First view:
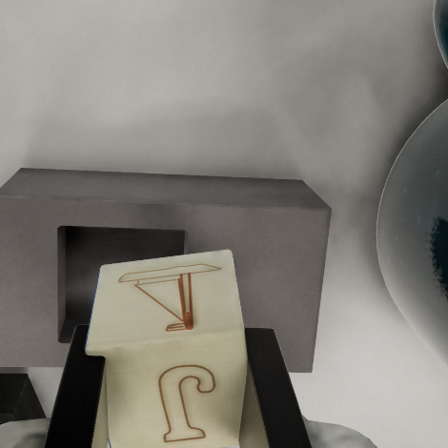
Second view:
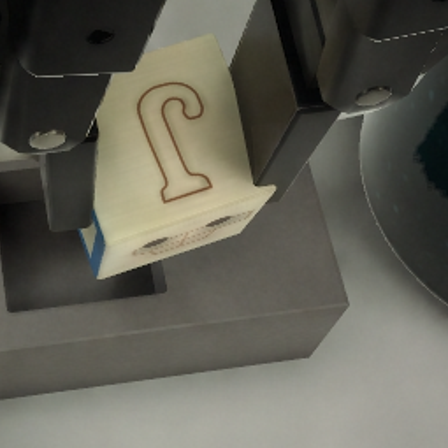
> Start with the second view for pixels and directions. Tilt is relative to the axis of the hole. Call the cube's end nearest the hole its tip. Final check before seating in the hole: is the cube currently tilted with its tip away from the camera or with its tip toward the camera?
It is tilted with its tip 12° away from the camera.
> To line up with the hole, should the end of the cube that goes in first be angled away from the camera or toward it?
toward
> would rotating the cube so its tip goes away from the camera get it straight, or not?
no
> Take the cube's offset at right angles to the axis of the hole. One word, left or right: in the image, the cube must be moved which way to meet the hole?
left
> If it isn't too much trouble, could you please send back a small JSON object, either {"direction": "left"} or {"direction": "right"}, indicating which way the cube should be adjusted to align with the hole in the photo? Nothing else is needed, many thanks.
{"direction": "left"}
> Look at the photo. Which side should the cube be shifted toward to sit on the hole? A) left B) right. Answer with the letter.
A
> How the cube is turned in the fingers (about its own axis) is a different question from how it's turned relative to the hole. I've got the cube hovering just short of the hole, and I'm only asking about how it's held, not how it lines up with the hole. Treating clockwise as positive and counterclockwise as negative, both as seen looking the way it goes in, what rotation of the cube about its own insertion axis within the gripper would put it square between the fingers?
10°
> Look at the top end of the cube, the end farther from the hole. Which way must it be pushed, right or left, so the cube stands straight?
Left
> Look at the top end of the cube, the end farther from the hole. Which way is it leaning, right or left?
Right
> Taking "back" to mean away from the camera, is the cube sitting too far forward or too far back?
too far back
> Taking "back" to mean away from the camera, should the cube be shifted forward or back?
forward
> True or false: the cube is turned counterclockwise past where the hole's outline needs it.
True
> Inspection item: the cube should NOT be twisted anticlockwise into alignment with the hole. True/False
True
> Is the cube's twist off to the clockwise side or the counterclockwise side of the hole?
counterclockwise
